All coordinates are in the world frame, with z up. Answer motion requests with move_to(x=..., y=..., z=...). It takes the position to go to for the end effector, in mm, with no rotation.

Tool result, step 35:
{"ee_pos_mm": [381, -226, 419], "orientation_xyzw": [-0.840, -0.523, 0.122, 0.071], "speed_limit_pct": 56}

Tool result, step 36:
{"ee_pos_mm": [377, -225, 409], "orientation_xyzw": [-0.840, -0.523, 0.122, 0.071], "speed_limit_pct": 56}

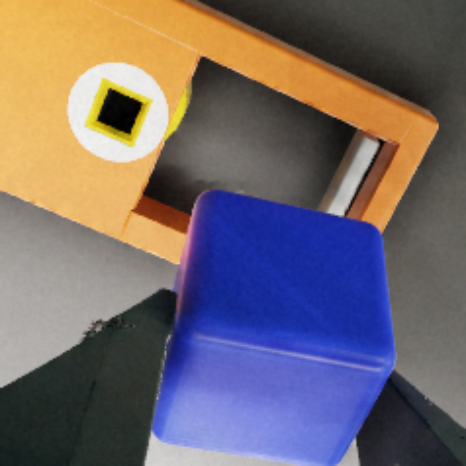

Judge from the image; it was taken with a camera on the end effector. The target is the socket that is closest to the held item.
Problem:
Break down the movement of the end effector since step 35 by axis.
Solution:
[-4, 1, -10]
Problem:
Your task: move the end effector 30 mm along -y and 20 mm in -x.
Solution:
move_to(x=357, y=-255, z=409)
